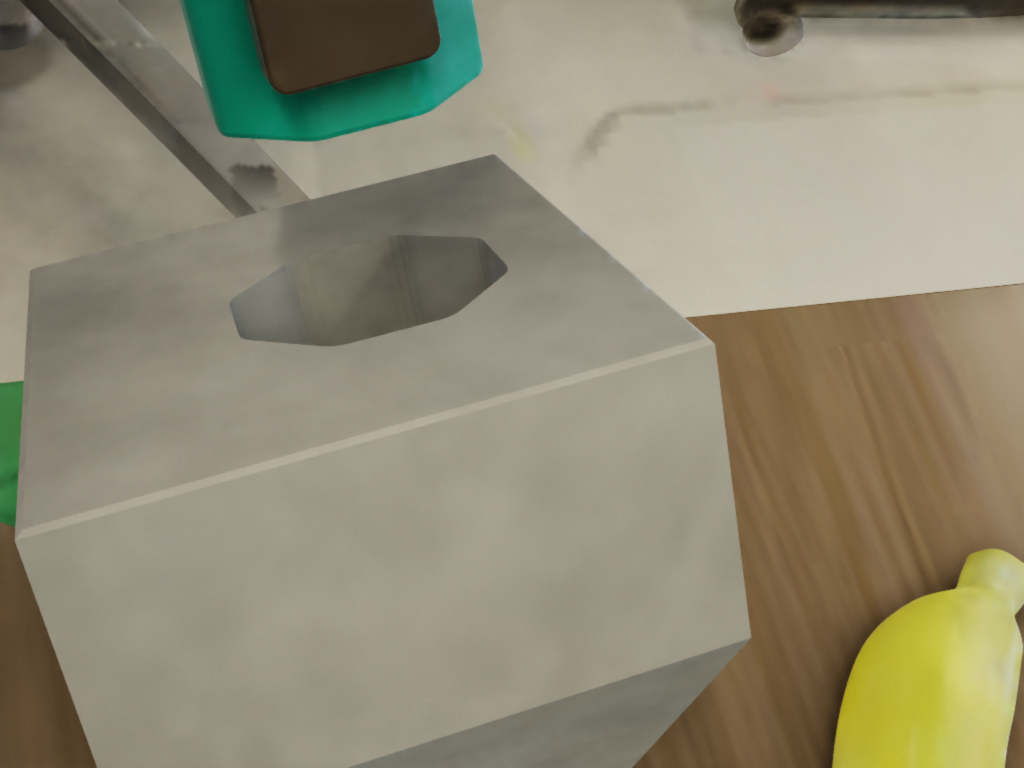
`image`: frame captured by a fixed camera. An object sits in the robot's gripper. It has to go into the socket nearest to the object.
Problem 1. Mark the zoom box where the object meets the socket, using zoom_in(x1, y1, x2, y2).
zoom_in(90, 0, 710, 620)
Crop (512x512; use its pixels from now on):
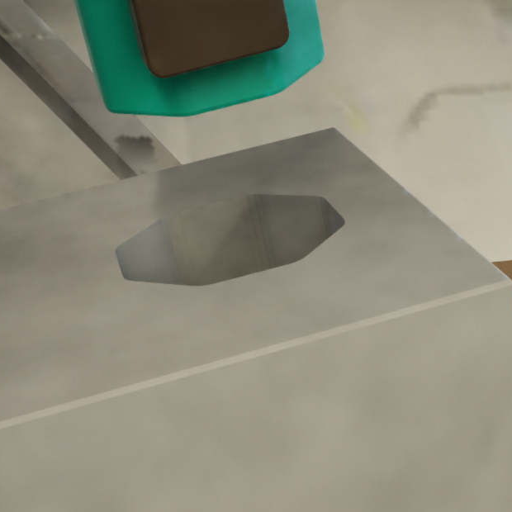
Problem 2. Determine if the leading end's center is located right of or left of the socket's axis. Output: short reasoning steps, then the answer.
Leading end at (210, 73), socket at (228, 236)
Gap along the axis ≈ 28.7 mm
Pushed straight in, it lands at (245, 231)
Its miss has a component of 17.3 px right
Scale that way ≈ 5.64 px/mm
Offset = 17.3 / 5.64 = 3.1 mm
Answer: Right
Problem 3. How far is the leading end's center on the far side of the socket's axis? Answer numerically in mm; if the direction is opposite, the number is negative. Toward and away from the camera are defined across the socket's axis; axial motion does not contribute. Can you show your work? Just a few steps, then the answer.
Leading end at (210, 73), socket at (228, 236)
Gap along the axis ≈ 28.7 mm
Pushed straight in, it lands at (245, 231)
Its miss has a component of 1.3 px farther from the camera
Scale that way ≈ 1.91 px/mm
Offset = 1.3 / 1.91 = 0.7 mm
Answer: +0.7
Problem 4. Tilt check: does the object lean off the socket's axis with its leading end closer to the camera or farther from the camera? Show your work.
Leading end at (210, 73)
10 mm back along its center line: (197, 15)
If it were straight, that would be at (197, 14)
The difference has a component of 1.0 px closer to the camera
At about 1.07 px/mm, that's 1.0 / 1.07 = 0.9 mm
Its rear end leans asin(0.9 / 10) = 5° that way, so its leading end points farther from the camera
Answer: Farther
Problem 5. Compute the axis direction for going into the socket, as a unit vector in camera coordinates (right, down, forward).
[0.17, 0.89, 0.42]
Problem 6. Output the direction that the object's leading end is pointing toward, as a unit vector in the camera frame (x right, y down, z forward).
[0.16, 0.85, 0.50]
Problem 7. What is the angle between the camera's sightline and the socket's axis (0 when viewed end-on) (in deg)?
70 degrees
